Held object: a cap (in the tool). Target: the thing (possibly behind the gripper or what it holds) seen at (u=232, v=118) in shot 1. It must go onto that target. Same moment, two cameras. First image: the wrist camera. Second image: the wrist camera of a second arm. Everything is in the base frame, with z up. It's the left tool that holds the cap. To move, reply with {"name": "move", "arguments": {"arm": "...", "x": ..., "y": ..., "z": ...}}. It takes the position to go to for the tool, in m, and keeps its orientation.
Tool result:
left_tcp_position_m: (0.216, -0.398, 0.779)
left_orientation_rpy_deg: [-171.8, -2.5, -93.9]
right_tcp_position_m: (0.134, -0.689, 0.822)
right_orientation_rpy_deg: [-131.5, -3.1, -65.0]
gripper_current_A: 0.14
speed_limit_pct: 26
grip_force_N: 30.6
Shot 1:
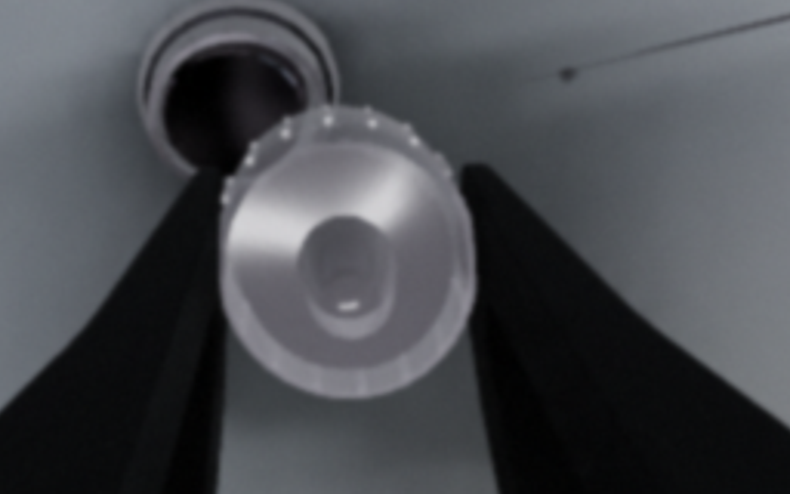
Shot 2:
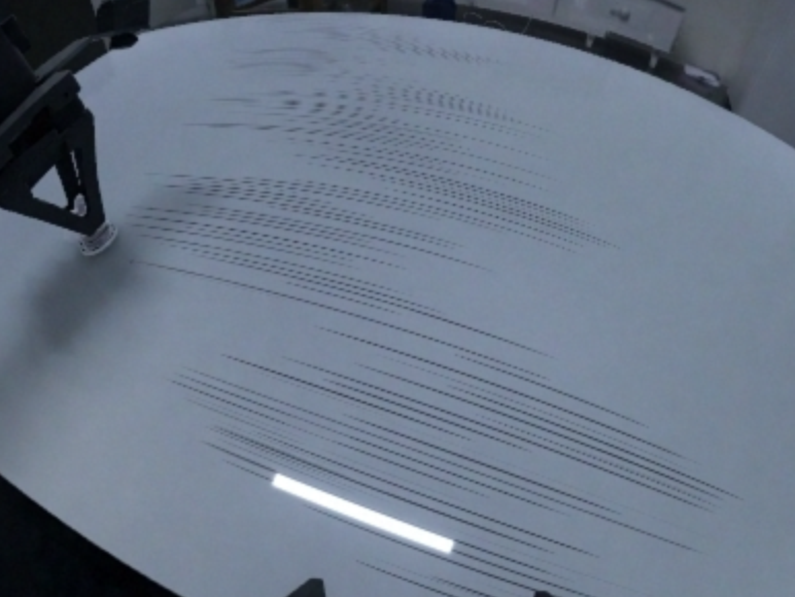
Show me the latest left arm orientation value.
[-171.8, -2.5, -93.9]
